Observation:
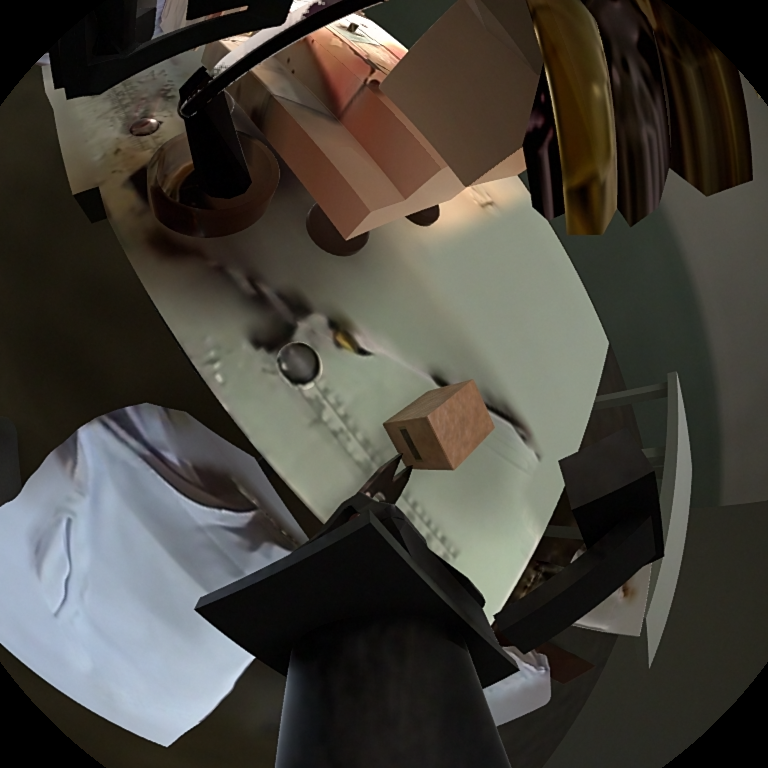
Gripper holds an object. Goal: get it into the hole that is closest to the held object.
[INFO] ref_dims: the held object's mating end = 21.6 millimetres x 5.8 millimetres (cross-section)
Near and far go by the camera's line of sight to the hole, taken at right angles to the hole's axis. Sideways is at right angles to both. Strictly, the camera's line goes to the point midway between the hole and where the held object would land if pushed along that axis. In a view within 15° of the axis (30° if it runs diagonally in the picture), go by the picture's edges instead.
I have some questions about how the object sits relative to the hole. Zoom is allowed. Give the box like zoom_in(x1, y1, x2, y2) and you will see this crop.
zoom_in(330, 410, 450, 530)
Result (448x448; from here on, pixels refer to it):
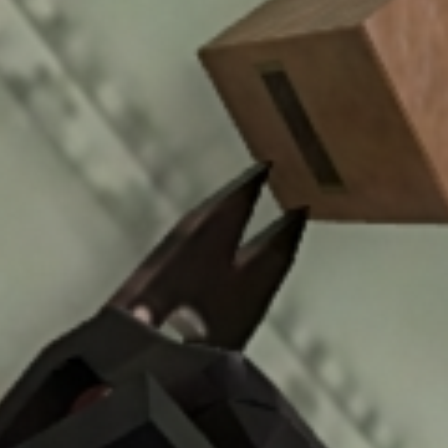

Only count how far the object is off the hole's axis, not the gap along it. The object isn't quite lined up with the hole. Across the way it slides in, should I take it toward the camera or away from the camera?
toward

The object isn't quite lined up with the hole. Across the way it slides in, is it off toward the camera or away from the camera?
away

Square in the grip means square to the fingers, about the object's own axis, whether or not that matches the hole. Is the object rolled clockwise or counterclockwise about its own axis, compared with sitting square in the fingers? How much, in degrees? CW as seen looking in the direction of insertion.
Counterclockwise, 2.2 degrees

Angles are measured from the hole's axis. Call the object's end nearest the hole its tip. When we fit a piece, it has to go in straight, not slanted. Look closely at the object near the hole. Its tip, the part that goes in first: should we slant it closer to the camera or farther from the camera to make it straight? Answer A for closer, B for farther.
A
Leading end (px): (283, 184)
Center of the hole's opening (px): (301, 129)
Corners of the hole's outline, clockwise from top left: (259, 73), (283, 70), (343, 185), (318, 185)
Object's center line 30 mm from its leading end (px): (189, 310)
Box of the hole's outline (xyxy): [259, 70, 343, 185]
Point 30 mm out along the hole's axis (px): (173, 232)
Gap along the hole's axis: 2.8 mm
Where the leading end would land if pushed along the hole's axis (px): (294, 175)
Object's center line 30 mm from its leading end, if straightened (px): (159, 285)
